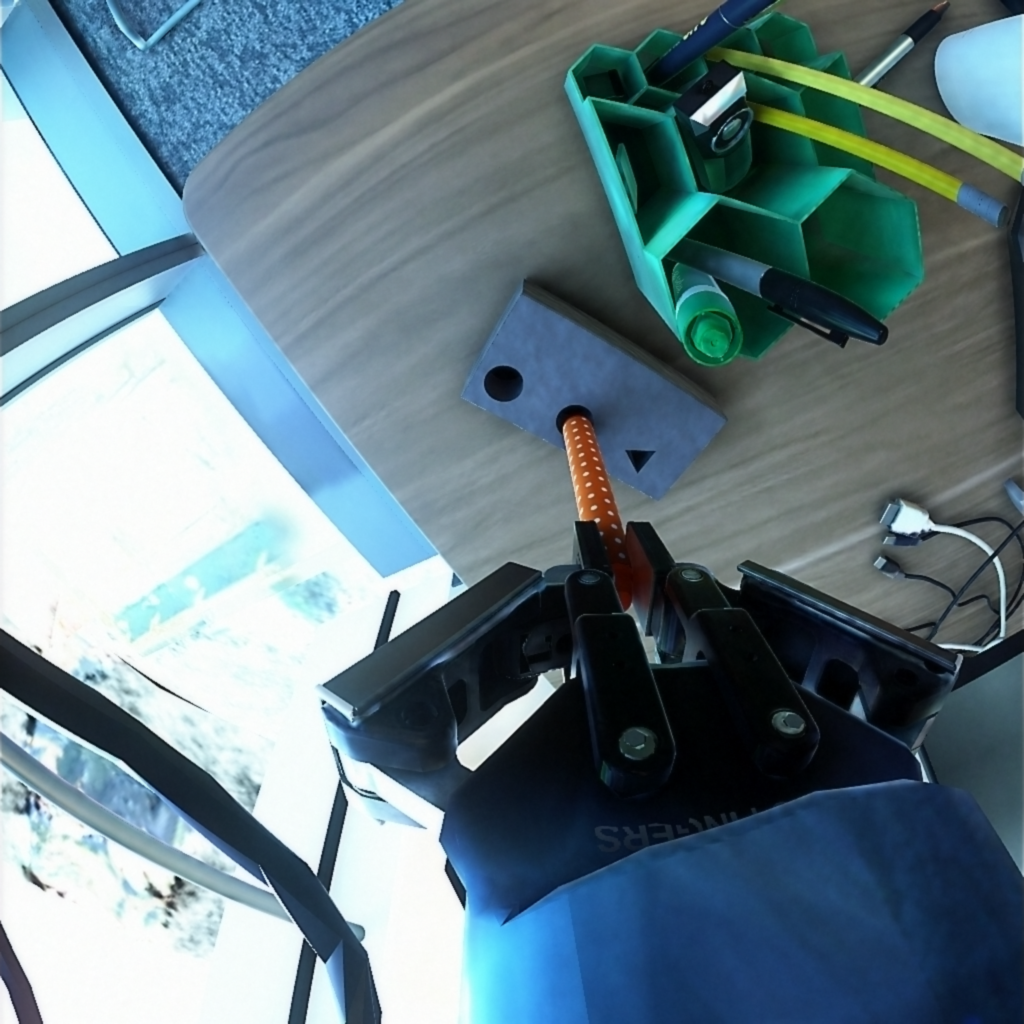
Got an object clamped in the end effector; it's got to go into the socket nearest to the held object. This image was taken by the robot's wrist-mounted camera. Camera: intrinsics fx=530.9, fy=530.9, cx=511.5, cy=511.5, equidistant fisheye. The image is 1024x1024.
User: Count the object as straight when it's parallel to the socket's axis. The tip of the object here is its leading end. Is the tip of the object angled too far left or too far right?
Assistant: Too far left
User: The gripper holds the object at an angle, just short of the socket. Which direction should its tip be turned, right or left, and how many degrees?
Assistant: Right, 3 degrees
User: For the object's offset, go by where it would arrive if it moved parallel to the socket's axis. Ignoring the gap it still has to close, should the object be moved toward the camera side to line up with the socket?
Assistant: Yes
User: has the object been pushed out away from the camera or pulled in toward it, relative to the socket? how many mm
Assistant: pushed out away from the camera, 3 mm
